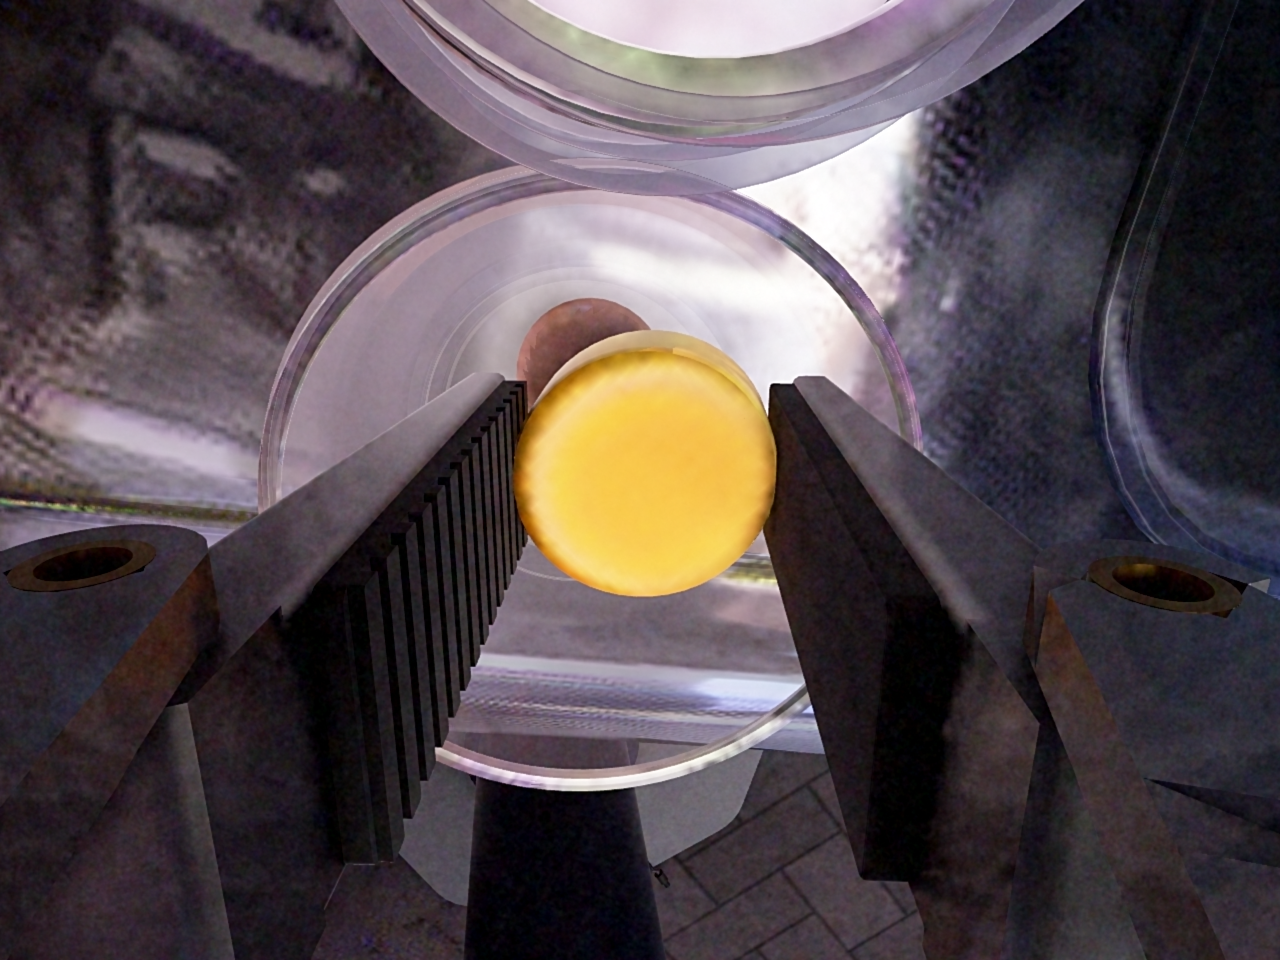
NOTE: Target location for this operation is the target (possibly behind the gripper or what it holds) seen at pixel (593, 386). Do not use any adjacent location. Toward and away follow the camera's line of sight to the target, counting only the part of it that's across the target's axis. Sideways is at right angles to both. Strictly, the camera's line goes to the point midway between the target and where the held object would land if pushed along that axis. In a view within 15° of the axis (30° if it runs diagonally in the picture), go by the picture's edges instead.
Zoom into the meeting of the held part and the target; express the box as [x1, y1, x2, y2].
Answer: [420, 240, 840, 660]
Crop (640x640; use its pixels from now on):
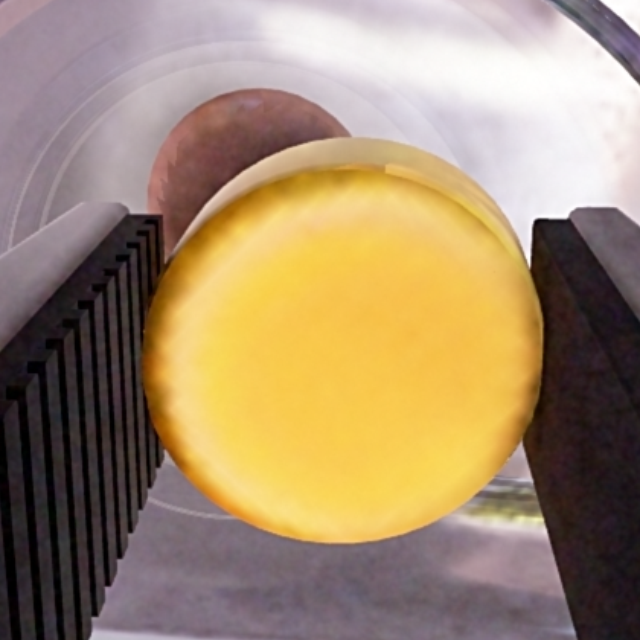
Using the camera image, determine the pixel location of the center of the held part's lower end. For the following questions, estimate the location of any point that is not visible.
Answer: [346, 315]
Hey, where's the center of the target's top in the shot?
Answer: [264, 222]
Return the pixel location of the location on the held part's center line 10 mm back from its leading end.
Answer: [345, 354]
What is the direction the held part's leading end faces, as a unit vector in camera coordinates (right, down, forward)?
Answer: [0.01, -0.34, 0.94]
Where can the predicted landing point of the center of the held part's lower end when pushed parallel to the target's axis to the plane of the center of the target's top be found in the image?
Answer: [315, 248]
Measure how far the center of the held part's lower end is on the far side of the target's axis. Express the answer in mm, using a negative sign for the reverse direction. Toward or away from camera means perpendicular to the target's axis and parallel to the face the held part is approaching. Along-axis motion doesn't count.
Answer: 4.6
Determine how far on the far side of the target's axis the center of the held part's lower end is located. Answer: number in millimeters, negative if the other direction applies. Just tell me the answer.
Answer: 4.6
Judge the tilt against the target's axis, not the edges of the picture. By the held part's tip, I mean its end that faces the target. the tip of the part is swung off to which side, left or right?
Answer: right
